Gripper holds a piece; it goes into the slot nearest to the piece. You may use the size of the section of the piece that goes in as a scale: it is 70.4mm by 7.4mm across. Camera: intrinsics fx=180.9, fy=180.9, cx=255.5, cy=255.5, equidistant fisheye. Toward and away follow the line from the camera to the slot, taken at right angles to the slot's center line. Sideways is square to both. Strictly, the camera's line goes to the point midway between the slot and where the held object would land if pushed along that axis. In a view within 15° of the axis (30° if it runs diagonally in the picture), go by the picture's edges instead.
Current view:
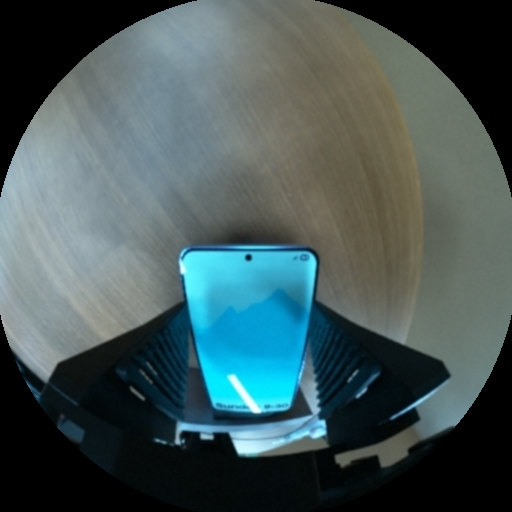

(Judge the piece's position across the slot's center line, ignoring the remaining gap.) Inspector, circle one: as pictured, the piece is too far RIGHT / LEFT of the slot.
Left

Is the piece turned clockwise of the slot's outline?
Yes.

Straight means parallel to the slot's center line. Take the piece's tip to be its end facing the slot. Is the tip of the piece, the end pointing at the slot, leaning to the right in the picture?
Yes

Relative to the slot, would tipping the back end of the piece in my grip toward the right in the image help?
Yes
